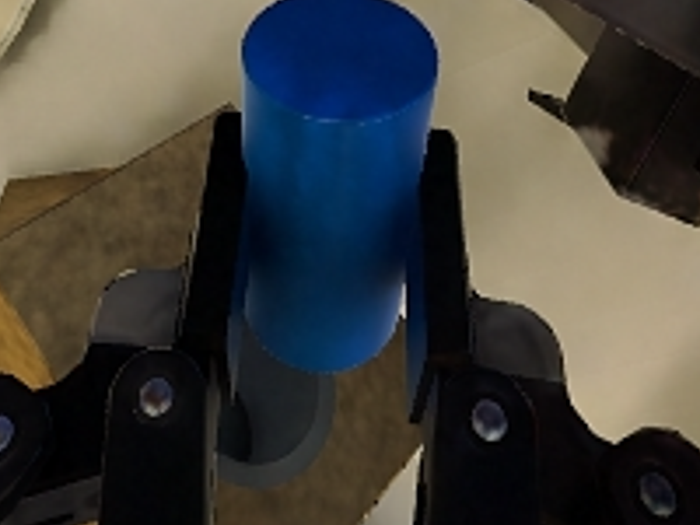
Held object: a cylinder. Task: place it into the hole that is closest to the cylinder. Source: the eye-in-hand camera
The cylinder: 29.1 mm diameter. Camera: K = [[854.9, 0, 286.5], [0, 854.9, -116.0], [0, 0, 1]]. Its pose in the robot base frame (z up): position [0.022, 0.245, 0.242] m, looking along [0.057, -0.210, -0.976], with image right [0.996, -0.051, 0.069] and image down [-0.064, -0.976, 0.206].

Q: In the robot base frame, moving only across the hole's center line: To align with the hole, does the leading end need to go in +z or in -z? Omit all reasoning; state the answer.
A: +z
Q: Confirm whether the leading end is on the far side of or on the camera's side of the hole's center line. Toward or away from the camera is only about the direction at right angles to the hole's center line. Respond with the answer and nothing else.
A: Far side
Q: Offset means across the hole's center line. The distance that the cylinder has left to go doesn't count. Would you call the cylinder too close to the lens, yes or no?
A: No
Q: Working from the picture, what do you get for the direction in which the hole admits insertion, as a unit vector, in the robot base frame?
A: [-0.43, -0.79, -0.45]
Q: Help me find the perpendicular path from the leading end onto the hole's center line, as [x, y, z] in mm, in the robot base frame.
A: [-0.2, -0.9, 1.8]
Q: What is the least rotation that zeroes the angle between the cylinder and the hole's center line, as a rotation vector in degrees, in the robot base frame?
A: [10, 7, -22]
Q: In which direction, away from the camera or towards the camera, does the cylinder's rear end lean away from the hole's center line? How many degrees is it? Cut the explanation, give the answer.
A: Towards, 11°
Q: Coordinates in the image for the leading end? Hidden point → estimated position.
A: x=321, y=295
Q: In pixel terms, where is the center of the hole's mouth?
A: x=249, y=374
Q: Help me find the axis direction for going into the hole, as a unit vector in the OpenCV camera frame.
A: [-0.41, 0.70, 0.58]
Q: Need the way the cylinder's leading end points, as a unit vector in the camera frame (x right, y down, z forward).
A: [-0.02, 0.86, 0.52]
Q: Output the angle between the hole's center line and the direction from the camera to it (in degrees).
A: 30°
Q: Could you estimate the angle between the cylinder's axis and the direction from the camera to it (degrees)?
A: 33°
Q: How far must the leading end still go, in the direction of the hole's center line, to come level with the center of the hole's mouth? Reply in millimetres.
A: 33 mm
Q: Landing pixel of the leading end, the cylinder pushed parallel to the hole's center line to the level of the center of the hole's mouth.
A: x=250, y=363
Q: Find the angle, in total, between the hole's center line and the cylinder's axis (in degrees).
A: 25°
